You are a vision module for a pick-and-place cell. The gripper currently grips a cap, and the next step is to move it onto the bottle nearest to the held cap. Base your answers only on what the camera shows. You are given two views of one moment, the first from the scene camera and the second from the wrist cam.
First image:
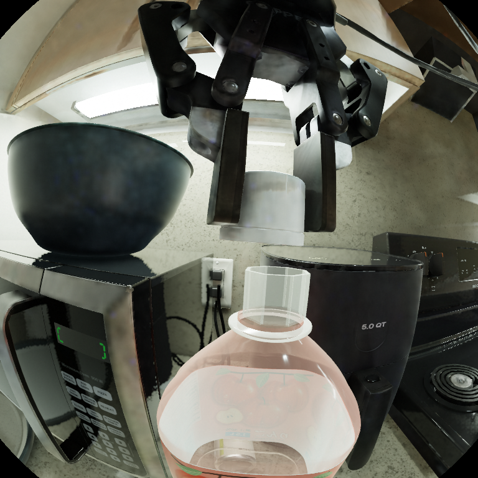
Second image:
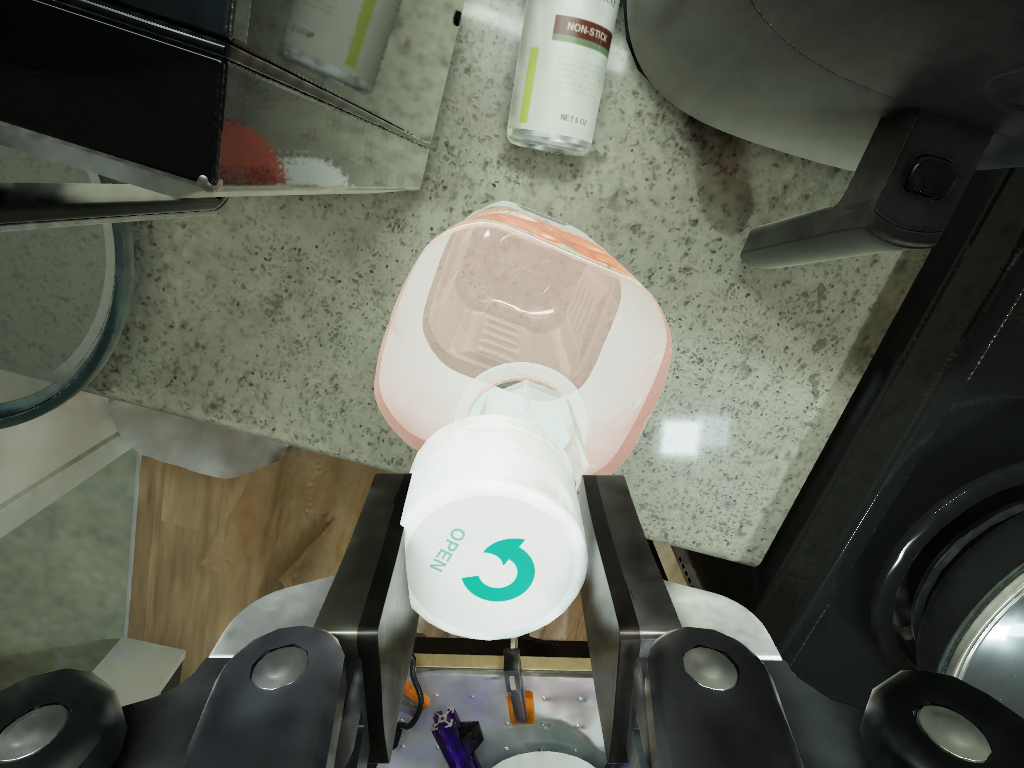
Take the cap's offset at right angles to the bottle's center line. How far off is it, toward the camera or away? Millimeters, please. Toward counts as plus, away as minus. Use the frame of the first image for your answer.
+1.8 mm

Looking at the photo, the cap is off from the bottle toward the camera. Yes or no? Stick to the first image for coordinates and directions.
Yes

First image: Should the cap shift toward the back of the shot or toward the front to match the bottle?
Toward the back

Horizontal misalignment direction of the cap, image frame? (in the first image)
left

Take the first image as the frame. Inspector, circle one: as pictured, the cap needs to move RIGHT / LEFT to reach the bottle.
Right

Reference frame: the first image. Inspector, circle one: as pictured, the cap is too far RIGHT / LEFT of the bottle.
Left
